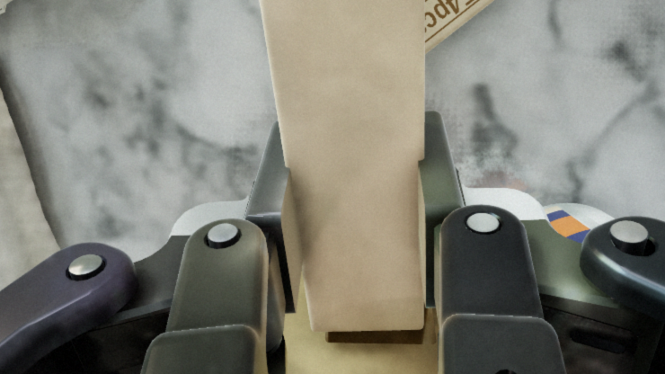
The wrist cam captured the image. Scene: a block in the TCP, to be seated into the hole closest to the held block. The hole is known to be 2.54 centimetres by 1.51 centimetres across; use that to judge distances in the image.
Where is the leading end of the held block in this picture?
(366,308)

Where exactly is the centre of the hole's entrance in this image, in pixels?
(379,316)

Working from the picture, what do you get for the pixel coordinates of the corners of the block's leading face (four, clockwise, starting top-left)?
(315,287), (418,284), (424,331), (311,334)

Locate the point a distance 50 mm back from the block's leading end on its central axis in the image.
(352,114)

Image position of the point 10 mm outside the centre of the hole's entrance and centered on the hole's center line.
(381,289)

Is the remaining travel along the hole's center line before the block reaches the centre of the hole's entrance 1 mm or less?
no

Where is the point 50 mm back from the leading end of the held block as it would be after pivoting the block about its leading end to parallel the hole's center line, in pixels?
(376,126)

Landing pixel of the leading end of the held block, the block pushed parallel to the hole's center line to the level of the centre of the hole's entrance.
(366,322)

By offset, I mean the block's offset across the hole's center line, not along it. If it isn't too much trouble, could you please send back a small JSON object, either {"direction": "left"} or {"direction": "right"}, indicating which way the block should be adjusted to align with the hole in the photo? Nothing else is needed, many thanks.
{"direction": "right"}

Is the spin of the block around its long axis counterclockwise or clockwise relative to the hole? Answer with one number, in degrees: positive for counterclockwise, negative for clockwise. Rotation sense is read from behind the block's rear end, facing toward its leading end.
-1

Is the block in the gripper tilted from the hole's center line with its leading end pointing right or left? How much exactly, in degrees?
right, 5°

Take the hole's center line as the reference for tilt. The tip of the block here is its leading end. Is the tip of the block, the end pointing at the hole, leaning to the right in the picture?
Yes

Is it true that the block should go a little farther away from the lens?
Yes

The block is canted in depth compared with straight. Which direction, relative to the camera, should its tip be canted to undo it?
Away from the camera

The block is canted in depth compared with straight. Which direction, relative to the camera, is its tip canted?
Toward the camera
